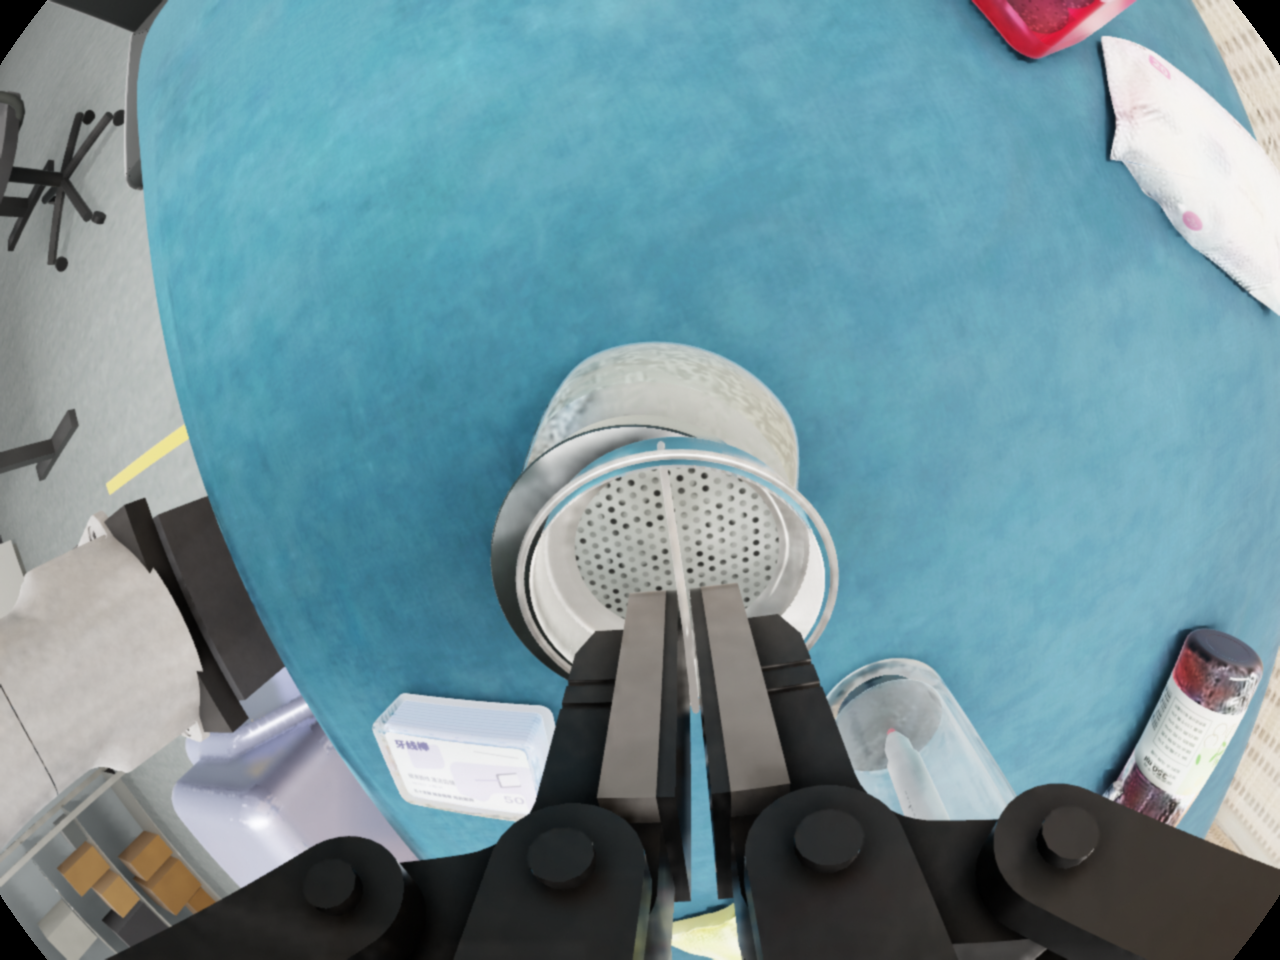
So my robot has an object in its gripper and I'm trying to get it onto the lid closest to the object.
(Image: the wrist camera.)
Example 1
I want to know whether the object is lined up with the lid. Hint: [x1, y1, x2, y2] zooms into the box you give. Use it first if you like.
[240, 180, 980, 920]
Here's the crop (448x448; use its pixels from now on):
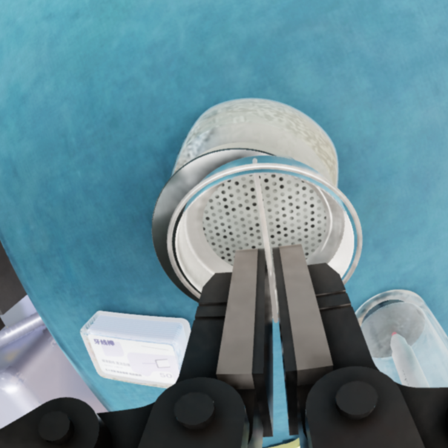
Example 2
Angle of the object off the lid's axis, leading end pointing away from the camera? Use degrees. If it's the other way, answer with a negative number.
-12
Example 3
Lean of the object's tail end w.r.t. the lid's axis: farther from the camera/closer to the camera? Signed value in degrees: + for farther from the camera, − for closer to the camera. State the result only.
12
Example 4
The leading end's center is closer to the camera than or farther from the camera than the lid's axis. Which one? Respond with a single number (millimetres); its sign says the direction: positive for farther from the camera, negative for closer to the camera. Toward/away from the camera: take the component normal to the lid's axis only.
-12.0
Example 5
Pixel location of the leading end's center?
(264, 226)
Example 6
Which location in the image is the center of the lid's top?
(239, 241)
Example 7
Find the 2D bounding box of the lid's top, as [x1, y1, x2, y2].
[151, 148, 331, 314]
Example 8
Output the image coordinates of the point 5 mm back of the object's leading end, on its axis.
(264, 236)
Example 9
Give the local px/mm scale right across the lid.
2.9
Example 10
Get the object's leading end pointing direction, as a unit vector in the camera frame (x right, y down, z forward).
[0.05, -0.44, 0.90]
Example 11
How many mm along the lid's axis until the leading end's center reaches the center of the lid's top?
12.7 mm
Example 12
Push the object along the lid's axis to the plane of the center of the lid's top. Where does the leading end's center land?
(265, 212)
